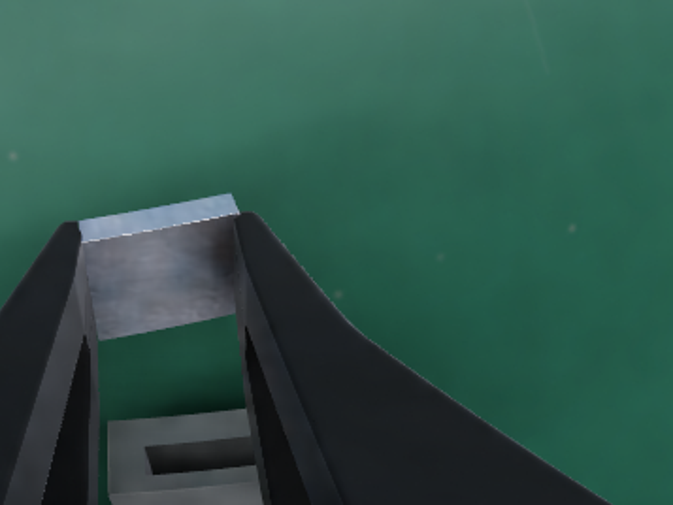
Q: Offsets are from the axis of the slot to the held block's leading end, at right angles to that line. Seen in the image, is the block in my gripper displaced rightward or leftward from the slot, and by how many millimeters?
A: Leftward, 3 mm

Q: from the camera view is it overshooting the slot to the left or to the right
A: to the left

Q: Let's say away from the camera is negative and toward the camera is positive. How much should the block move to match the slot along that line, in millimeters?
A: +6 mm

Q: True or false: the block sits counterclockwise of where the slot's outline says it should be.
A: True.

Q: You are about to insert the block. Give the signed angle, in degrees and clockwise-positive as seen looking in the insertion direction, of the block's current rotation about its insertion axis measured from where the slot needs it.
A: -11°

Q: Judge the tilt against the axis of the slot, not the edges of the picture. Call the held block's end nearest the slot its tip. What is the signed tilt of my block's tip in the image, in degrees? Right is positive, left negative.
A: -4°

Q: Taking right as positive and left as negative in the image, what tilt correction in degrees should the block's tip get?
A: 4°

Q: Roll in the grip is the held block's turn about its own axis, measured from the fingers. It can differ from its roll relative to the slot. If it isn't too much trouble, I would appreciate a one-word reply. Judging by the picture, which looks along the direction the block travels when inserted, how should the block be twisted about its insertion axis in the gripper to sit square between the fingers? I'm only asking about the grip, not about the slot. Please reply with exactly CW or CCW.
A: CW
